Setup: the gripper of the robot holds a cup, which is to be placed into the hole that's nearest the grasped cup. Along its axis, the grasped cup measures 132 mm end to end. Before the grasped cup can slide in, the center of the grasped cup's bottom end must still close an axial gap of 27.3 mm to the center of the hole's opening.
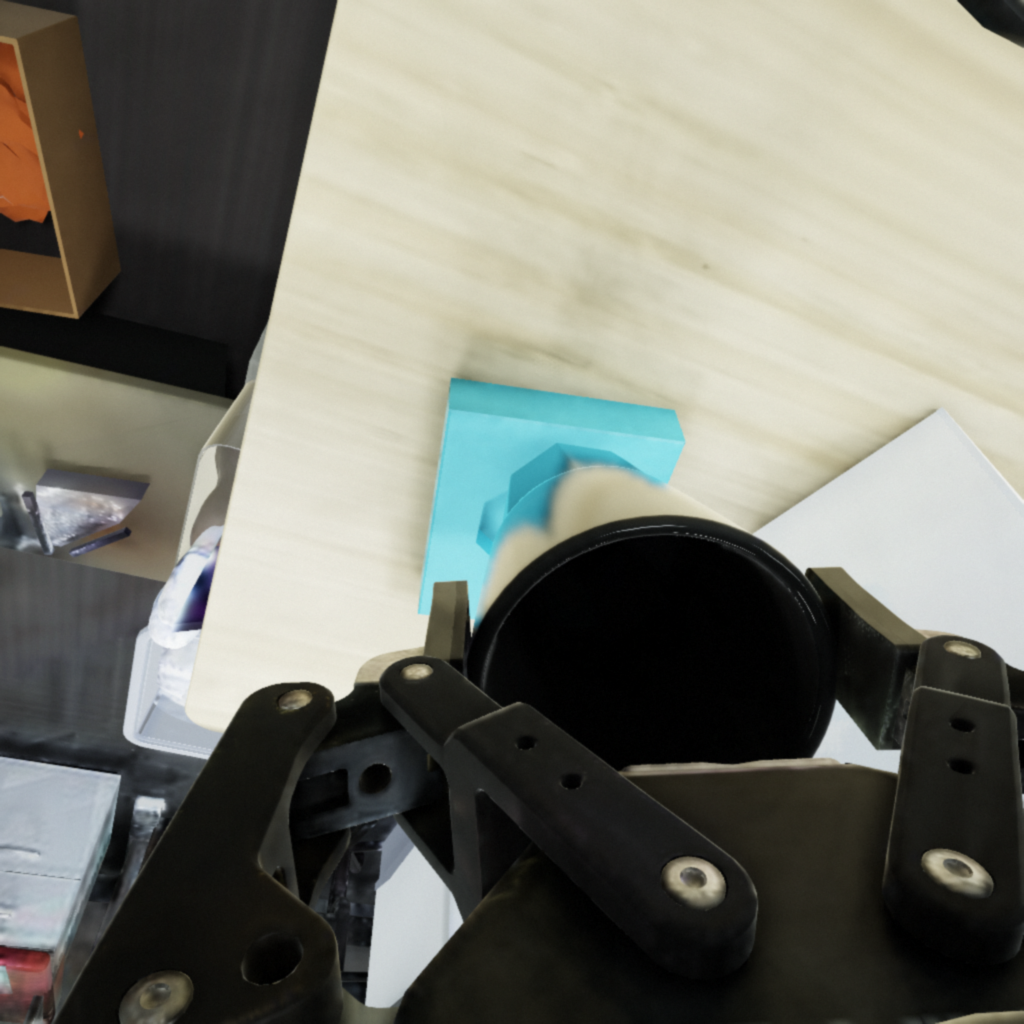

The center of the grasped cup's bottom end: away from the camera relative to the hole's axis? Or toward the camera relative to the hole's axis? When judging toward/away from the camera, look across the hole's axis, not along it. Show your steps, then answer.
Leading end at [571, 510], hole at [544, 530]
Gap along the axis ≈ 27.3 mm
Pushed straight in, it lands at [565, 465]
Its miss has a component of 62.3 px toward the camera
Scale that way ≈ 1.77 px/mm
Offset = 62.3 / 1.77 = 35.2 mm
So: toward

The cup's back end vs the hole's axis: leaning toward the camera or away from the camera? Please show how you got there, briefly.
If it were straight, the cup would be seen about 43° from end-on
It's seen about 18° from end-on
Its back end leans 43 - 18 = 25° toward the camera, so its leading end points away from the camera
So: toward

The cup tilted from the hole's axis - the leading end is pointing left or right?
left

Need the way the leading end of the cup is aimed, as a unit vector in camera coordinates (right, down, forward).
[-0.05, -0.29, 0.96]
